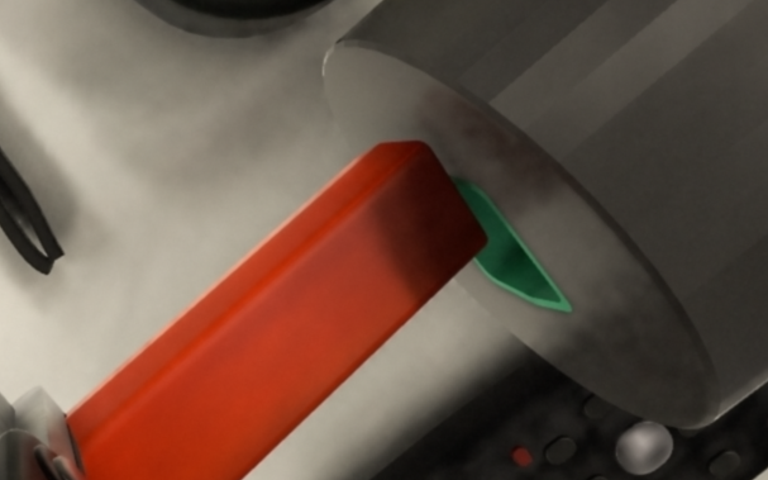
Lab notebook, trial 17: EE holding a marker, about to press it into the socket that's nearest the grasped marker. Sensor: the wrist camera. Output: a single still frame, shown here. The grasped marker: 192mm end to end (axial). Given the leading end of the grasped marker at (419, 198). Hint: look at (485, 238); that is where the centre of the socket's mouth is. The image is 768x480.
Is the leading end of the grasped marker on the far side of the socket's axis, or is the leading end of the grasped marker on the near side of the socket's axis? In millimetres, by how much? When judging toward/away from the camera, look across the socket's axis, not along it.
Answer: 8 mm to the near side
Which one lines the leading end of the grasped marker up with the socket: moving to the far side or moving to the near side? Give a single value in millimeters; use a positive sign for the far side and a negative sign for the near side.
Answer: 8
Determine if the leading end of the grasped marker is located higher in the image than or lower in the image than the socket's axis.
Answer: Higher
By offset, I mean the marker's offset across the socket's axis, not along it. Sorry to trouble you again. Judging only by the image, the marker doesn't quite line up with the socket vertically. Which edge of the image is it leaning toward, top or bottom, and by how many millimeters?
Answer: Top, 11 mm
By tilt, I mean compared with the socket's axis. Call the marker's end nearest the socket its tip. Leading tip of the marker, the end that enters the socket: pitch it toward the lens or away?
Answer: Toward the lens
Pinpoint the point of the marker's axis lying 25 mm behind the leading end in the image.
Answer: (296, 310)
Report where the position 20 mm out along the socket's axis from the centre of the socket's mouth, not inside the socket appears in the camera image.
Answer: (380, 325)
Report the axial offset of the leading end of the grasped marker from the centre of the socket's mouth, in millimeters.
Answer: 5
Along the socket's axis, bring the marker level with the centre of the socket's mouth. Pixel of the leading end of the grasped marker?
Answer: (446, 175)
